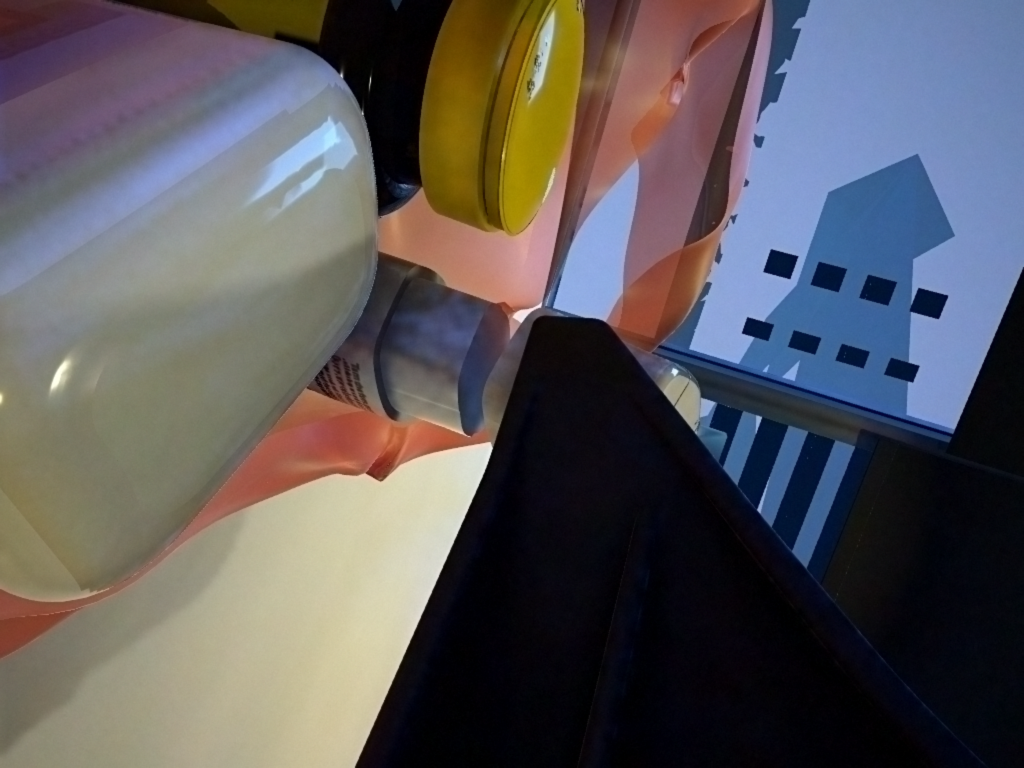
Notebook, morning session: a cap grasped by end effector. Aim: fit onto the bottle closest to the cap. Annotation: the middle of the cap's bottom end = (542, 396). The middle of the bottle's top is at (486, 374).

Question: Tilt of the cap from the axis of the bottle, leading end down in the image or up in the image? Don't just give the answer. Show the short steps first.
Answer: Leading end at (542, 396)
10 mm back along its center line: (585, 417)
If it were straight, that would be at (590, 412)
The difference has a component of 5.5 px down in the image
At about 5.21 px/mm, that's 5.5 / 5.21 = 1.1 mm
Its tail end leans asin(1.1 / 10) = 6° that way, so its leading end points up in the image
Answer: Up
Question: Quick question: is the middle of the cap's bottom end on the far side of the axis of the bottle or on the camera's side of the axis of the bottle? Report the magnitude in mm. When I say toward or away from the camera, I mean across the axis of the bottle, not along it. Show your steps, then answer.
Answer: Leading end at (542, 396), bottle at (486, 374)
Gap along the axis ≈ 12.5 mm
Pushed straight on, it lands at (483, 376)
Its miss has a component of 2.2 px towards the camera
Scale that way ≈ 1.1 px/mm
Offset = 2.2 / 1.1 = 2.0 mm
Answer: 2.0 mm to the camera's side
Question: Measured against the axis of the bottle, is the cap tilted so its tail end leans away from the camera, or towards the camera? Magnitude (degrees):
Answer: 17° towards
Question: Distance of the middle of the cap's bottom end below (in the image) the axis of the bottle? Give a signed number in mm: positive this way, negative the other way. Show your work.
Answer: Leading end at (542, 396), bottle at (486, 374)
Gap along the axis ≈ 12.5 mm
Pushed straight on, it lands at (483, 376)
Its miss has a component of 2.7 px down in the image
Scale that way ≈ 4.96 px/mm
Offset = 2.7 / 4.96 = 0.5 mm
Answer: +0.5
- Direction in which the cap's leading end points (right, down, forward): [-0.80, -0.39, 0.46]
